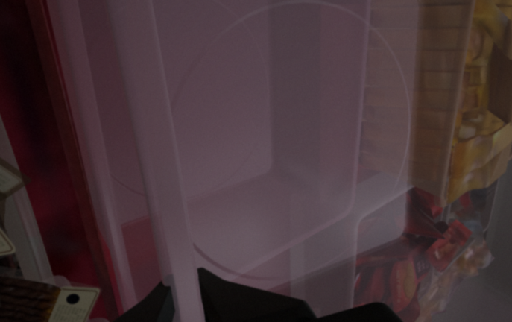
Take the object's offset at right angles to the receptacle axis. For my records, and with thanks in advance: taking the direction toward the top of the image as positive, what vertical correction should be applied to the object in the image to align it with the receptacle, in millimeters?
+12.9 mm

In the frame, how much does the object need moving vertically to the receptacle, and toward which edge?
12.9 mm, toward the top edge

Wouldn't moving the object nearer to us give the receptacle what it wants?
Yes

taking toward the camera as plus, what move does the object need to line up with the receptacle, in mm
+16.3 mm

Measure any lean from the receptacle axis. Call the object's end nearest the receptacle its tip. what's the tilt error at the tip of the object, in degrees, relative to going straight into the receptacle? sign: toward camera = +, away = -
-14°

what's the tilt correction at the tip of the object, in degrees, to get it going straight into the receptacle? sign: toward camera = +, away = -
+14°

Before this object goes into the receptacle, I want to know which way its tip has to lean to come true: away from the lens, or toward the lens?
Toward the lens
